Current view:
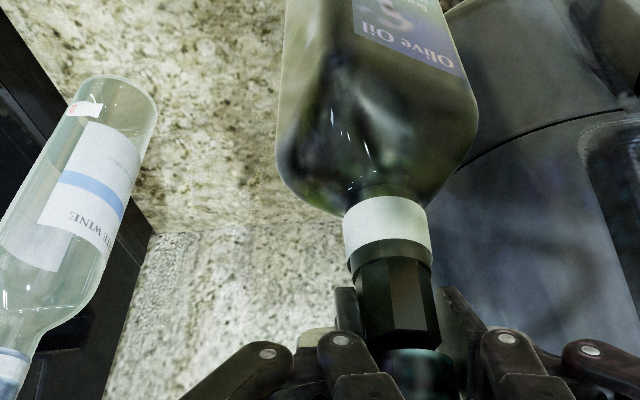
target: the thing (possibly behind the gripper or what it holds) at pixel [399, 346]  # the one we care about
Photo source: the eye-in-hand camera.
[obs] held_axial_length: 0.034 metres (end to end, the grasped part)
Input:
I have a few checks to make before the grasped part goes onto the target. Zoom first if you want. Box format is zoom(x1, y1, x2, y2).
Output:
zoom(310, 220, 490, 400)
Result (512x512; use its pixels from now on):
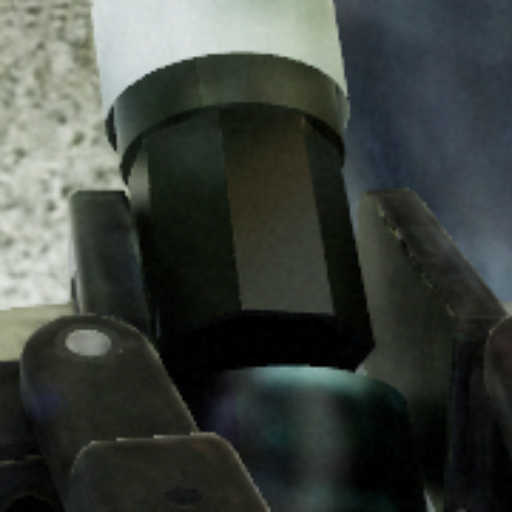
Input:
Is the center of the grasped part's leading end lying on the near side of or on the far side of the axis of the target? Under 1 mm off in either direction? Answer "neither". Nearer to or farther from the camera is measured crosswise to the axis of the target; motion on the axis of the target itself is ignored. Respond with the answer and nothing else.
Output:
far side
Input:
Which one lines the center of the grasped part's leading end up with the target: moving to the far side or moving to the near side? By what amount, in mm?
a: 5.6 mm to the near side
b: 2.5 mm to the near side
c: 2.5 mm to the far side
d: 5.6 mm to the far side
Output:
a
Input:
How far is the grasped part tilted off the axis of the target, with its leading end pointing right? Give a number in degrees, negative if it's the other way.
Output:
0
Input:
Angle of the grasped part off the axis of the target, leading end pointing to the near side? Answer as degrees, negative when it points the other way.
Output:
1
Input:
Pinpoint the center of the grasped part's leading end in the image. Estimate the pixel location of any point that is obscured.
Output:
(266, 419)
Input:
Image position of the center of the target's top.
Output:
(255, 359)
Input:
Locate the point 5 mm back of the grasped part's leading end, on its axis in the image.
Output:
(272, 465)
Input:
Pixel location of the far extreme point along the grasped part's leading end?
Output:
(272, 464)
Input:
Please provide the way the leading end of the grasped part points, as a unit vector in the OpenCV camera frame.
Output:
[0.00, -0.77, 0.64]
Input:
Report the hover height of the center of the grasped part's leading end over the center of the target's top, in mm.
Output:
4.6 mm
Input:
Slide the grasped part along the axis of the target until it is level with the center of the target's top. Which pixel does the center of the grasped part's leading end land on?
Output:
(261, 379)
